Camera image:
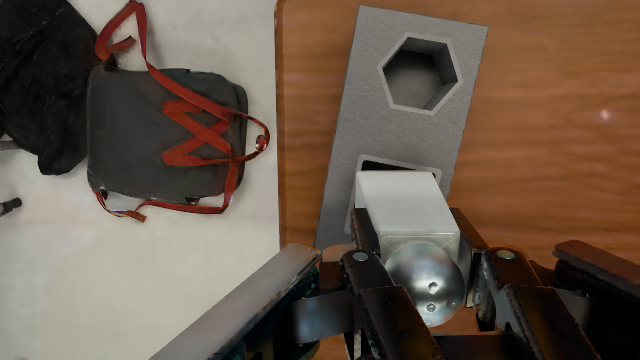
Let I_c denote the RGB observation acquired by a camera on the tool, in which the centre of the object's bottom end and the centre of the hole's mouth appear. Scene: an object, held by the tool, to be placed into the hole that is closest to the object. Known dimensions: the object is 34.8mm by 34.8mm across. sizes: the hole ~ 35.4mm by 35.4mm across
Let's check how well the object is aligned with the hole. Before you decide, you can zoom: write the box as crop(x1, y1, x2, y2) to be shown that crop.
crop(270, 130, 500, 360)
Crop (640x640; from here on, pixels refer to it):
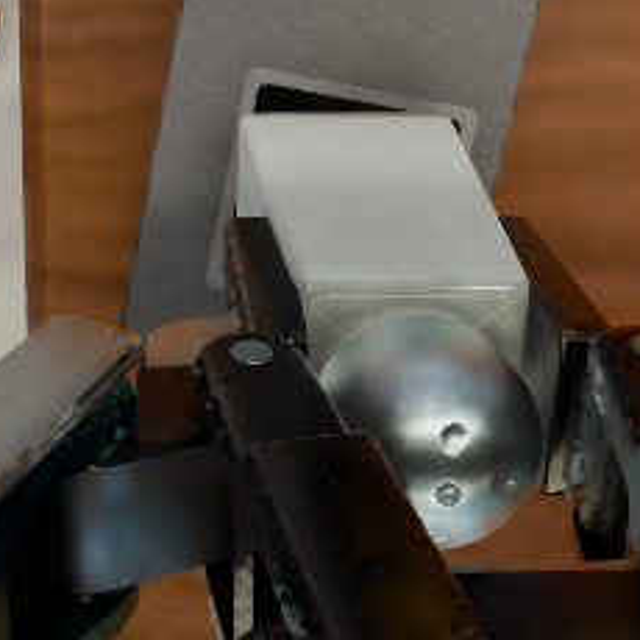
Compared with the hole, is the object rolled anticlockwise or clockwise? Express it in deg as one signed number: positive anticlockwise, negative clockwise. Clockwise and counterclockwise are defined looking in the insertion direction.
10
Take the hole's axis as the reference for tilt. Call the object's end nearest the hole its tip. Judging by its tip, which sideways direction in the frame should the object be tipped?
Right
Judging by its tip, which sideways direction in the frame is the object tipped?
Left
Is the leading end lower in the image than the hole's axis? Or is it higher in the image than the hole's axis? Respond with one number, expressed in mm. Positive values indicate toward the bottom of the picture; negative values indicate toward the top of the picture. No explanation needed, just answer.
0.2
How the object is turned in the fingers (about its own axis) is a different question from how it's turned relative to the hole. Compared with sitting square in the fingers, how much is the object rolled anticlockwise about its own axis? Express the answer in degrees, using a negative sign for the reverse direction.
-1
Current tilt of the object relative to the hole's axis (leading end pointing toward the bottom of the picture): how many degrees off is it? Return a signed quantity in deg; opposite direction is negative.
-10
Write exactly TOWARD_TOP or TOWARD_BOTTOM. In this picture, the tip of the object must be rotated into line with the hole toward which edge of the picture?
TOWARD_BOTTOM
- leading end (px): [338, 207]
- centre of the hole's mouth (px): [339, 200]
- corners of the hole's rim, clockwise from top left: [259, 81], [463, 121], [417, 315], [220, 275]
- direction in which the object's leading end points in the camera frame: [0.01, -0.33, 0.94]
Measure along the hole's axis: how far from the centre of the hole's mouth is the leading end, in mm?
Hard to tell when looking along the axis: roughly 1 to 23 mm. A side view would settle it.
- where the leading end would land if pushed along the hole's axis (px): [336, 201]
